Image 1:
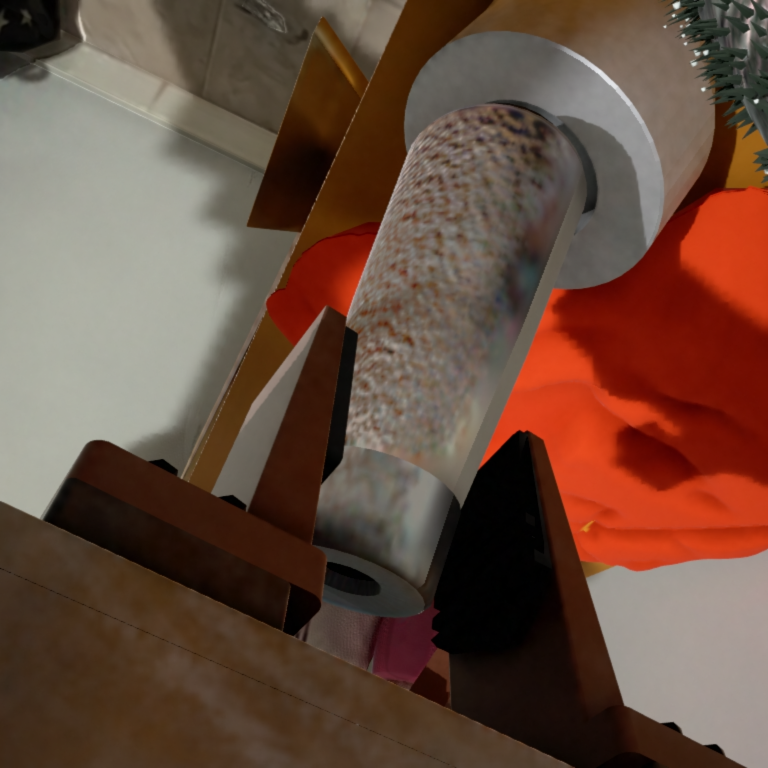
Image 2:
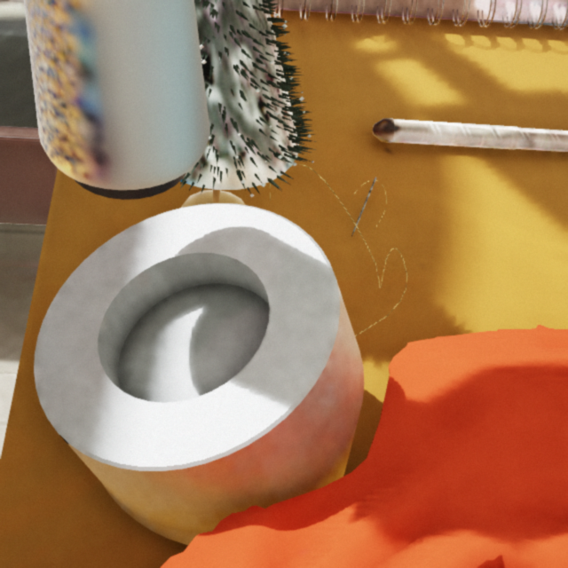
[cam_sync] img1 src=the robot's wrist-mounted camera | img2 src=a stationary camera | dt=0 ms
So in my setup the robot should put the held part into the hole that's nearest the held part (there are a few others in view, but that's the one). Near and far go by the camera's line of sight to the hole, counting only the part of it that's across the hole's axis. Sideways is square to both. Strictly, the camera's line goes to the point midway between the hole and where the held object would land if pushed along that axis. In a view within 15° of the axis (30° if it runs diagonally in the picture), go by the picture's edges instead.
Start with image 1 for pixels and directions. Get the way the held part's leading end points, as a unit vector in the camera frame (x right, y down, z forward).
[0.32, -0.78, 0.54]

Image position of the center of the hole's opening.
(521, 175)

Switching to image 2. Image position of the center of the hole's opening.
(182, 323)

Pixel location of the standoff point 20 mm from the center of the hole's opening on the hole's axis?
(157, 279)

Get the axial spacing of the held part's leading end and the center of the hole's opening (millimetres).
32.1

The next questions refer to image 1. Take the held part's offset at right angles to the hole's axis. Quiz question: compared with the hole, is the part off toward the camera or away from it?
Toward it

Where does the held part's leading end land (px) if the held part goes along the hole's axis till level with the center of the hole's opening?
(565, 93)

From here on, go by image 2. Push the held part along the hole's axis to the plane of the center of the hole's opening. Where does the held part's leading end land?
(169, 237)

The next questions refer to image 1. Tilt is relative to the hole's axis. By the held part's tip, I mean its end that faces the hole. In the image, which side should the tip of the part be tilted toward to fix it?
Right

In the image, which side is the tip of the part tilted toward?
Left

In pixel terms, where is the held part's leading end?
(503, 159)

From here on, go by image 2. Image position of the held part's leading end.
(129, 161)

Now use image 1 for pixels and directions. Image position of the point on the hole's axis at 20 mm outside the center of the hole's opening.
(487, 213)

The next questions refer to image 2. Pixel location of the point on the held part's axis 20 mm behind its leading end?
(122, 97)

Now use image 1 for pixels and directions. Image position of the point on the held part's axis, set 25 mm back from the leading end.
(477, 229)
